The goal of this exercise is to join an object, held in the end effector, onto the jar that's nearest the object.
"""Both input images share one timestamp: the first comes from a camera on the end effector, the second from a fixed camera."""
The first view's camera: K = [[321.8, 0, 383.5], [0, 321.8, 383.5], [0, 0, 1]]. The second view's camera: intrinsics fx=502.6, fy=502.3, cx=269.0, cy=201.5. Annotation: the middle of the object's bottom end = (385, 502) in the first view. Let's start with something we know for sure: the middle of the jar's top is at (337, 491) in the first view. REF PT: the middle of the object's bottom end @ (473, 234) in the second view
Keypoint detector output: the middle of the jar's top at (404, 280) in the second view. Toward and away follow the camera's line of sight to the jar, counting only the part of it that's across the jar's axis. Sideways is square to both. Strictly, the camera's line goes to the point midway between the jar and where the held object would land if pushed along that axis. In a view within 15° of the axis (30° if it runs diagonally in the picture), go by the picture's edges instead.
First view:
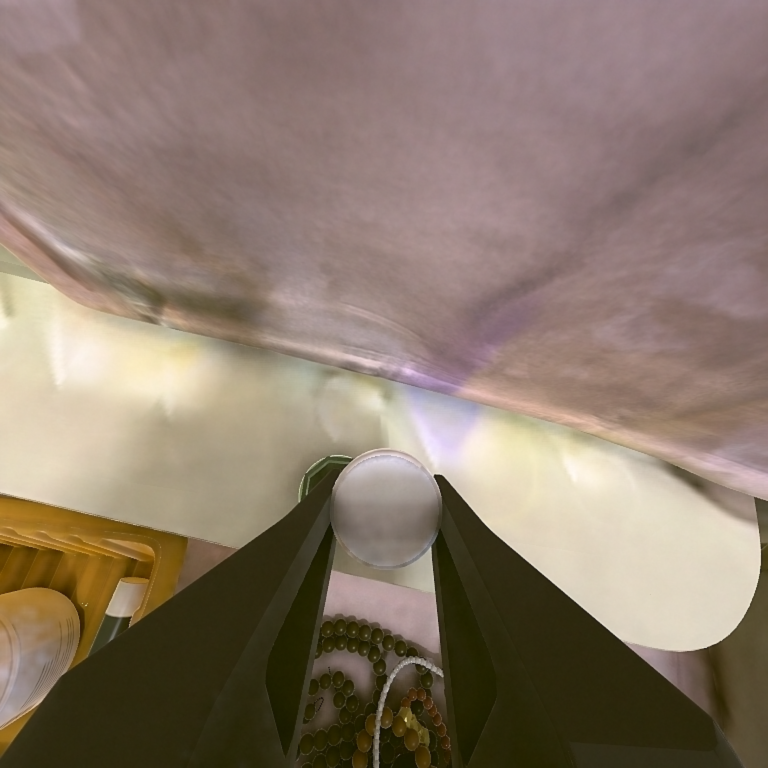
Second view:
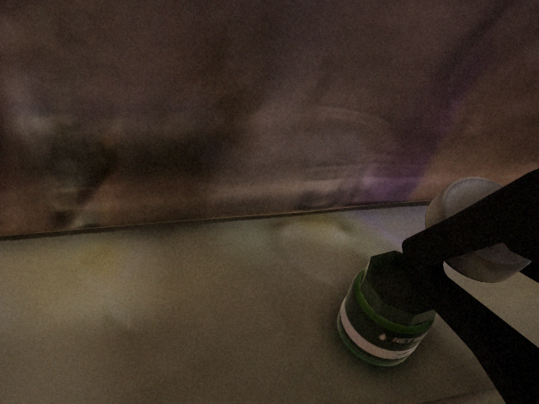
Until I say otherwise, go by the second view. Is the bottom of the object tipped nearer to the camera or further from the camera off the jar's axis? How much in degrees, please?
12° further
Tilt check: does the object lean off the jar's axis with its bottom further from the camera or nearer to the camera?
further
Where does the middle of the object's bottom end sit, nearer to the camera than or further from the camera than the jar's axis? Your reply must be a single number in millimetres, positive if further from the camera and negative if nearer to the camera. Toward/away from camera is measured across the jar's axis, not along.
12
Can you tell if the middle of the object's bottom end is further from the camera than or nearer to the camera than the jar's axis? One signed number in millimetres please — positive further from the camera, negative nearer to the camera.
12
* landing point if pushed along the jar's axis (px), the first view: (378, 504)
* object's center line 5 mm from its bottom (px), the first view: (385, 505)
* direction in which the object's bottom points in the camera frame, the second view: [-0.18, 0.54, 0.82]
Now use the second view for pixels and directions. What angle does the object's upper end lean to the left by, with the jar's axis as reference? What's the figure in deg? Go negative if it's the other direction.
-8
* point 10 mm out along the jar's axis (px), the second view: (416, 260)
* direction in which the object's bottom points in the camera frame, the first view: [0.00, 0.18, 0.98]
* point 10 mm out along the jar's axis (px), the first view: (336, 489)
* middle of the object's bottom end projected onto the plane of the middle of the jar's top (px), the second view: (445, 277)
